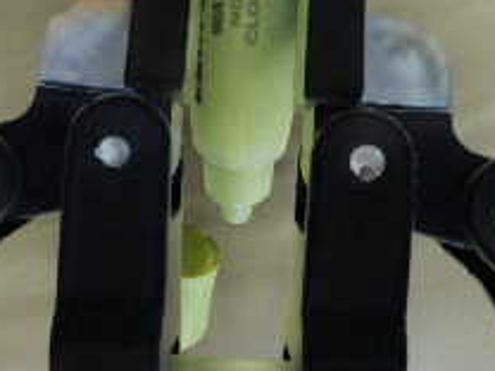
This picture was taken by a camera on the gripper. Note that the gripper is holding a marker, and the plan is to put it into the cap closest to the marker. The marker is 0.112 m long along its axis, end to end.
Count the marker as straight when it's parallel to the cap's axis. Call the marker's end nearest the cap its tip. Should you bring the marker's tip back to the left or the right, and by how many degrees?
The left, 10.5°
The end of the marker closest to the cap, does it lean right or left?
It leans right.
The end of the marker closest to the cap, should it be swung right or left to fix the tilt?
It should be swung left.
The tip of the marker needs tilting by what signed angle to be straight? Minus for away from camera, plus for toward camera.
+2.7°
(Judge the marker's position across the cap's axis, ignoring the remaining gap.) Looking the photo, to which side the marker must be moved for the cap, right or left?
Left
